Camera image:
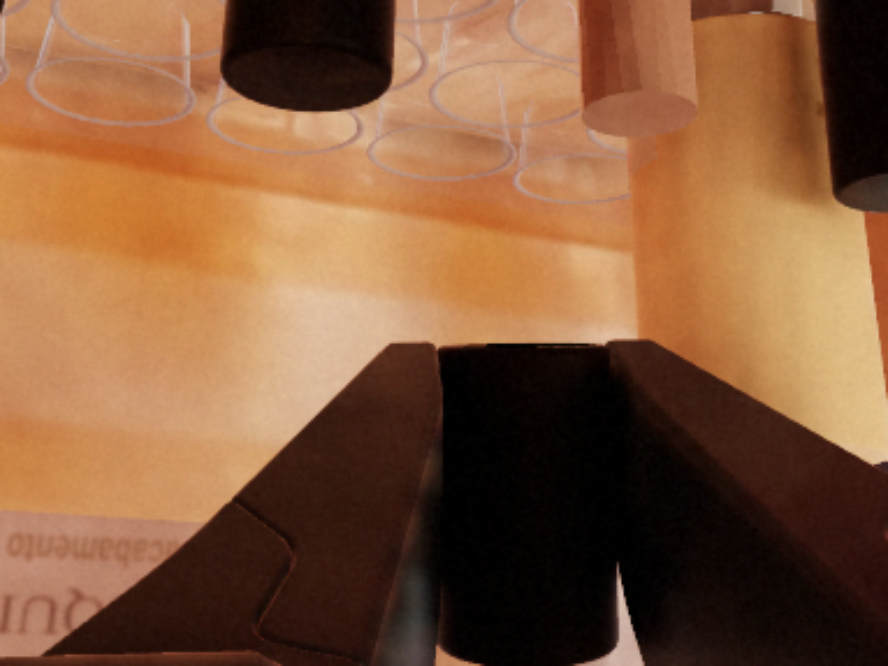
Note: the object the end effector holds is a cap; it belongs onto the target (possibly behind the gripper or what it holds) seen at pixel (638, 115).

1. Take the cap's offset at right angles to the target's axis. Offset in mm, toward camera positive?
6 mm
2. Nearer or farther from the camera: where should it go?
farther
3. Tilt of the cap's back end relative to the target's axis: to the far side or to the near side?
far side
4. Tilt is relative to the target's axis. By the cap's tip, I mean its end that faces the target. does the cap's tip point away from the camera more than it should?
no
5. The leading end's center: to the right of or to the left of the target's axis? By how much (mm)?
11 mm left
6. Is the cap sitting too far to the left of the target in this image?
Yes
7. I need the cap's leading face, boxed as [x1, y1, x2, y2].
[435, 342, 610, 347]
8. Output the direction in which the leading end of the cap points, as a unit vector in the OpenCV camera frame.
[-0.01, -0.99, 0.16]
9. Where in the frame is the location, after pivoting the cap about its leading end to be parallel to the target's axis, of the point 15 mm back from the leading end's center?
[524, 533]
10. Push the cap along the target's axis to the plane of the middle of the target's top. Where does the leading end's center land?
[519, 91]
